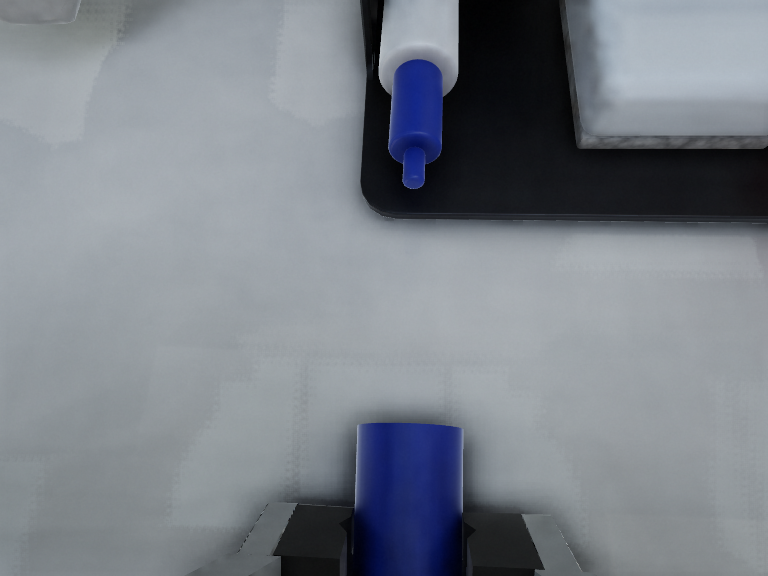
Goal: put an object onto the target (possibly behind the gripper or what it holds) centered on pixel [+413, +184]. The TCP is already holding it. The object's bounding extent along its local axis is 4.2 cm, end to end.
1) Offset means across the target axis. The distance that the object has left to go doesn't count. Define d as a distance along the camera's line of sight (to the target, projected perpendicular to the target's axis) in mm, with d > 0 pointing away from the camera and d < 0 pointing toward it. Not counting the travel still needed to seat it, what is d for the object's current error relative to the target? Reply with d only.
8.0
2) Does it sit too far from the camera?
Yes.
